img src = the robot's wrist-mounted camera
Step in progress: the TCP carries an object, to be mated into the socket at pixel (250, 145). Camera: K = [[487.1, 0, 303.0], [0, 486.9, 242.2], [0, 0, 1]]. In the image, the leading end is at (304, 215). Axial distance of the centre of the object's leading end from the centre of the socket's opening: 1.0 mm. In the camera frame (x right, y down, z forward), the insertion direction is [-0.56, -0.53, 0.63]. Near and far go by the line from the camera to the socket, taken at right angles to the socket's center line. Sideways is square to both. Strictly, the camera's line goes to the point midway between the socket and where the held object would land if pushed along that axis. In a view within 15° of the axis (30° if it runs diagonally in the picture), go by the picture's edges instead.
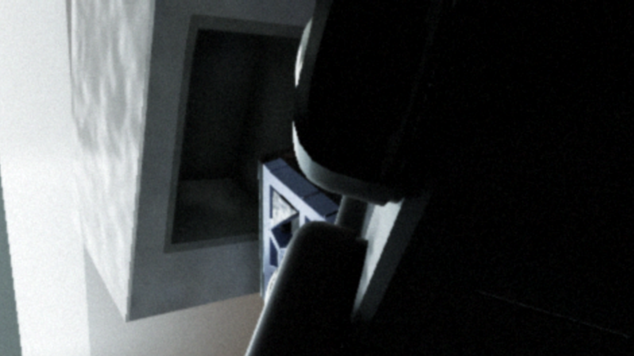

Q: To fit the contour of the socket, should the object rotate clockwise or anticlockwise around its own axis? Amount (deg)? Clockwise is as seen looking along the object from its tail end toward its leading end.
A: Clockwise, 14°
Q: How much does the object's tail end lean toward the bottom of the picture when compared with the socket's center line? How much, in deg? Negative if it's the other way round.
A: 0
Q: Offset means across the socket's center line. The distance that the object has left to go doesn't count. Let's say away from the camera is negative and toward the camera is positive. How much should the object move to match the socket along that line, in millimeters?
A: +21 mm
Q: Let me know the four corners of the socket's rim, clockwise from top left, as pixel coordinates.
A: (197, 20), (335, 42), (286, 229), (169, 245)
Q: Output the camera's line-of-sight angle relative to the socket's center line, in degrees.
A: 39°
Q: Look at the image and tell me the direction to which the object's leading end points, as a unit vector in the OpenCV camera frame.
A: [-0.57, -0.53, 0.63]
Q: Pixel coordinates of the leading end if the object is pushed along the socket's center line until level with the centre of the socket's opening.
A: (301, 213)
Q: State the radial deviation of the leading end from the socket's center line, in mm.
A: 21 mm
